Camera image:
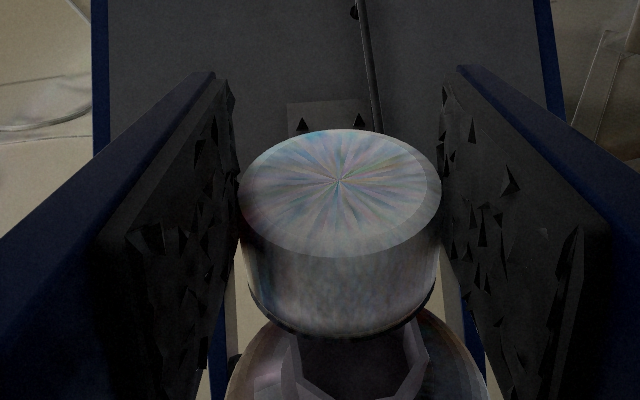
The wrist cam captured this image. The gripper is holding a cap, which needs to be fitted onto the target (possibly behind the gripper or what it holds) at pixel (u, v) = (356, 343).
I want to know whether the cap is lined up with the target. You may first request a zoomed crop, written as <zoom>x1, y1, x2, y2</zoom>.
<zoom>130, 30, 500, 400</zoom>
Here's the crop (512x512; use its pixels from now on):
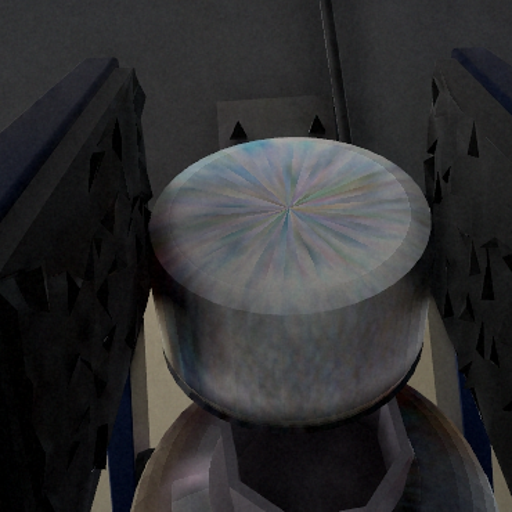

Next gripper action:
Swing the cap's upper end 11 degrees towards the camera, pivoting on its bottom. Shift the cap 2.7 mm right and 5.9 mm towards the camera. Then guide it straight on.
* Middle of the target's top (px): [312, 433]
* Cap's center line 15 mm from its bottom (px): [288, 232]
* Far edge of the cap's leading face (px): [292, 241]
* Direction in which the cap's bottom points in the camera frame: [0.05, 0.76, 0.64]
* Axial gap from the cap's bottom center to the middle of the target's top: 18.1 mm
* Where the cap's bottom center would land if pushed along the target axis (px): [293, 393]
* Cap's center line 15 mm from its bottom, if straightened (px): [289, 251]
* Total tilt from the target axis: 11 degrees
